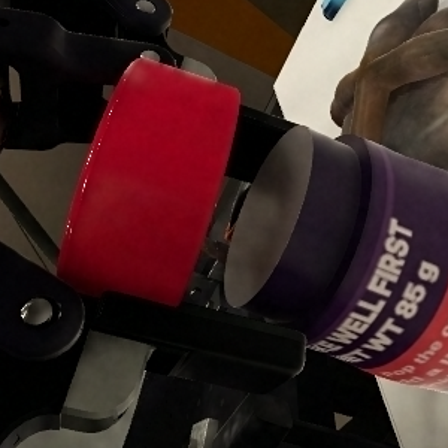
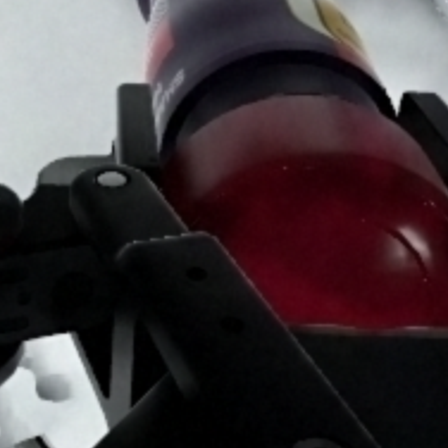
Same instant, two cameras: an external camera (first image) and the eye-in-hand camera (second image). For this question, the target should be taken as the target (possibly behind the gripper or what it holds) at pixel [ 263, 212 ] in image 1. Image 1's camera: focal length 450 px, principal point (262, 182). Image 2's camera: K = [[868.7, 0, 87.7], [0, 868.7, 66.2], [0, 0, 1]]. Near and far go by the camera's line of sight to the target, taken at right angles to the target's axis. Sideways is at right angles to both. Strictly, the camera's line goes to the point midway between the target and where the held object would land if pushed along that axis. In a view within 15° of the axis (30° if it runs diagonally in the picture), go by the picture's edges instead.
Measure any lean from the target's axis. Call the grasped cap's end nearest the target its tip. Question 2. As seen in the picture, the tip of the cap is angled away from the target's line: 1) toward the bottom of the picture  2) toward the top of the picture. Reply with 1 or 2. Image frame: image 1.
2
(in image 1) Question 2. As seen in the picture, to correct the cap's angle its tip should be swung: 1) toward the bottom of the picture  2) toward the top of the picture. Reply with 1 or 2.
1
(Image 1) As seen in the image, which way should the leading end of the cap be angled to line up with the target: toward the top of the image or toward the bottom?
bottom
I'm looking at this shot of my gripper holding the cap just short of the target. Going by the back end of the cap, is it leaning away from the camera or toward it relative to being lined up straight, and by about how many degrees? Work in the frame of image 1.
Away from the camera, 3°
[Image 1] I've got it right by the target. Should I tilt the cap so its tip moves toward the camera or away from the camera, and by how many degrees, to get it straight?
Tip away from the camera, 3°
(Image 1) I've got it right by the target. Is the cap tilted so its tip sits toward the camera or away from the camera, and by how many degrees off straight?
Tip toward the camera, 3°
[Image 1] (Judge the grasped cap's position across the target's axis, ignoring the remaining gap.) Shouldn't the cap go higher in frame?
Yes
